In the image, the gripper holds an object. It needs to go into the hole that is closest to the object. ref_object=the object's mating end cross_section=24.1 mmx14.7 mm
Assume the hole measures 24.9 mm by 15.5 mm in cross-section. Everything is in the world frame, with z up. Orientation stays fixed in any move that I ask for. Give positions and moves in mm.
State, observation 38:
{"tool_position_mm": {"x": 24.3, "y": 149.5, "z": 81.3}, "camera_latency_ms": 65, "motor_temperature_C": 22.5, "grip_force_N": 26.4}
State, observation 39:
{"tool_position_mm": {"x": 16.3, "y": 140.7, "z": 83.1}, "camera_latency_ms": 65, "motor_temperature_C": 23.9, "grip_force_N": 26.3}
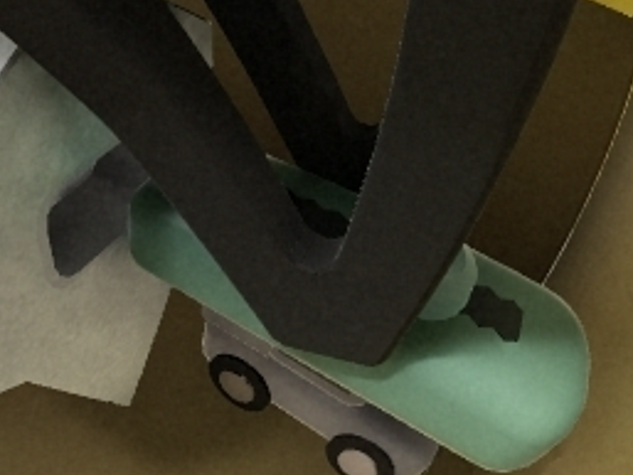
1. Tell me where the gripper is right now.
{"x": 16.3, "y": 140.7, "z": 83.1}

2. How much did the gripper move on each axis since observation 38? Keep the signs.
{"x": -8.0, "y": -8.8, "z": 1.8}
